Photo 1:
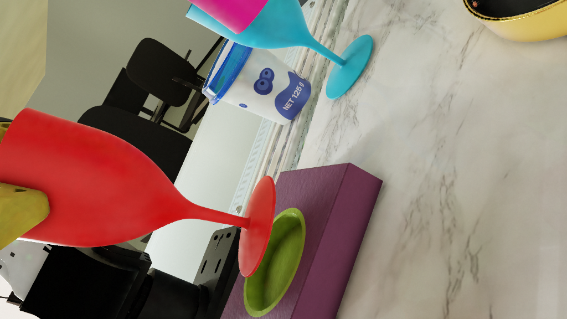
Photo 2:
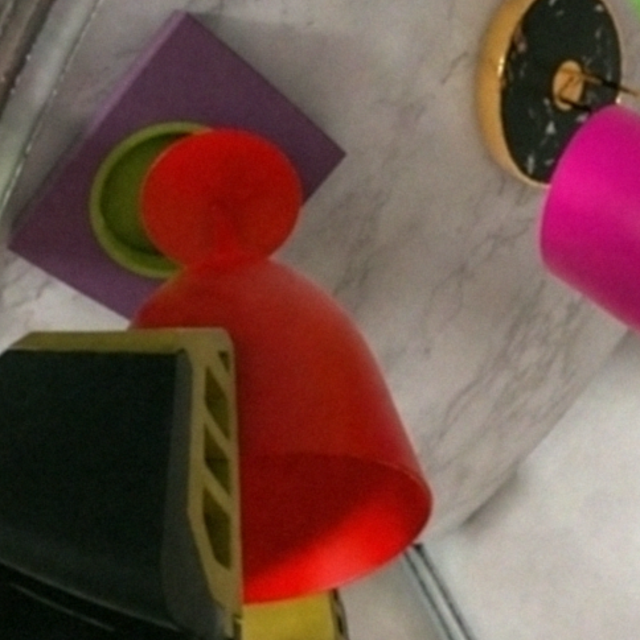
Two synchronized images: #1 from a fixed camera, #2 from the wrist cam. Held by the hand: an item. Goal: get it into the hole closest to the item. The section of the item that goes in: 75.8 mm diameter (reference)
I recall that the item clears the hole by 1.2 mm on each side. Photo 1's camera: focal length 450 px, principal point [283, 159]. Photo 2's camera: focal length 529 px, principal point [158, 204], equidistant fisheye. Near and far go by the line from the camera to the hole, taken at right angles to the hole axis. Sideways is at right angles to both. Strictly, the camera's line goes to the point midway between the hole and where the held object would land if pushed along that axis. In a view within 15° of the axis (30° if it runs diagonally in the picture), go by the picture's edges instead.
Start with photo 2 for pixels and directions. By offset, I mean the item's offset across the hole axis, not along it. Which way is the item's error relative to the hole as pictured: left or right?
Right

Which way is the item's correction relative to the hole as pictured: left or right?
Left

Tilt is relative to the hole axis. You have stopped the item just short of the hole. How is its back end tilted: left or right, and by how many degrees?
Left, 12°

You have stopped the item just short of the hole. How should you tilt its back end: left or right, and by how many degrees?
Right, 12°

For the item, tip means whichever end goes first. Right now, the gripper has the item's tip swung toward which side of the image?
Right
